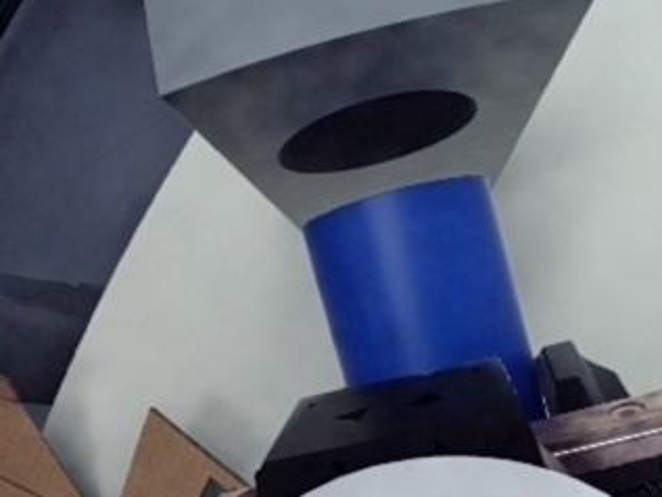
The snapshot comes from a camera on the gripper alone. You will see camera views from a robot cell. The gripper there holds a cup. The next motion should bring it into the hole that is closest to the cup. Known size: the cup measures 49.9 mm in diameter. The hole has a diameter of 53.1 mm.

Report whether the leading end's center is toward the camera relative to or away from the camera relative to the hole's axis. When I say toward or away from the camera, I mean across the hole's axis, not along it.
away
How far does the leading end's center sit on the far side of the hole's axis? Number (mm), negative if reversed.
4.6
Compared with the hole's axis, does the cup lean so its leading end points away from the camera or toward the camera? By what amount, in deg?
toward, 5°
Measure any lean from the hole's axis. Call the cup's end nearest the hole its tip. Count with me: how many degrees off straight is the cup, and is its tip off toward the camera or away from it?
5 degrees, toward the camera.
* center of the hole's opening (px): (378, 135)
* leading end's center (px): (394, 203)
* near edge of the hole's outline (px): (368, 99)
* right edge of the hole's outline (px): (477, 110)
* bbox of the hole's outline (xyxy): [277, 90, 477, 173]
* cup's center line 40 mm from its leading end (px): (433, 349)
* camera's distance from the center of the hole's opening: 17.3 cm
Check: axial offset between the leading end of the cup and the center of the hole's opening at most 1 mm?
no
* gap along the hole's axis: 17.9 mm
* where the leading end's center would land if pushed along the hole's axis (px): (377, 141)
